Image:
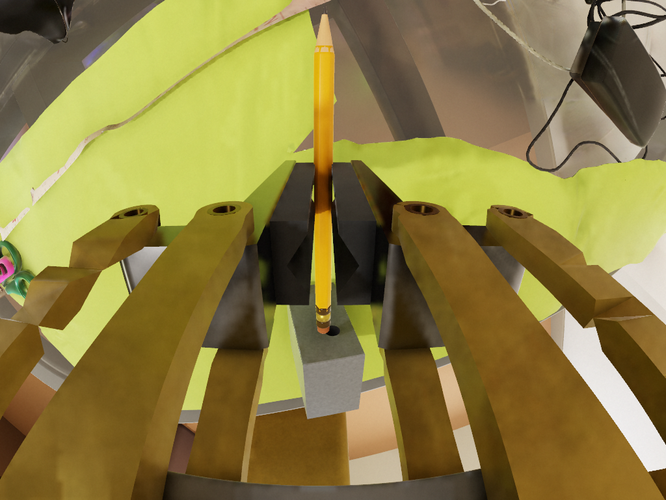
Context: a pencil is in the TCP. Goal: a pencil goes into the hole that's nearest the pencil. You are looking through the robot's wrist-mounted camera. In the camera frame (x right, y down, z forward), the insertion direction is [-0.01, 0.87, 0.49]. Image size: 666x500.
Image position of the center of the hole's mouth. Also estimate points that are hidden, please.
[332, 330]

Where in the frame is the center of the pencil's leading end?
[323, 331]

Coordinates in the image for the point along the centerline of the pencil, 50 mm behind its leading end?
[323, 245]

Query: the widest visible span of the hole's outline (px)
16 px

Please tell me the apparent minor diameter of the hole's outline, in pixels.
10 px

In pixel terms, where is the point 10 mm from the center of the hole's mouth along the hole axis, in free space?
[332, 316]

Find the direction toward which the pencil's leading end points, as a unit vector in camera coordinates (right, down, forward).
[-0.01, 0.87, 0.50]

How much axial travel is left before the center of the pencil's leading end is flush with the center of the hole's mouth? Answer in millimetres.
5.7 mm

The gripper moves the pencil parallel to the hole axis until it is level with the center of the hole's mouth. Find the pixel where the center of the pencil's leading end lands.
[323, 339]

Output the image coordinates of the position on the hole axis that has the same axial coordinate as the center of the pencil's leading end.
[332, 322]

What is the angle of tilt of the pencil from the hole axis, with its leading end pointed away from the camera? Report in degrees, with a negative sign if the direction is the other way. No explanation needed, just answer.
+1

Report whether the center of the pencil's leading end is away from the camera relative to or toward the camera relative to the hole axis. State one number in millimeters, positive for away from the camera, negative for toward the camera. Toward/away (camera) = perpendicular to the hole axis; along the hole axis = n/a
-6.5

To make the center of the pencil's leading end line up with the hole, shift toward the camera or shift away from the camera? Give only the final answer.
Away
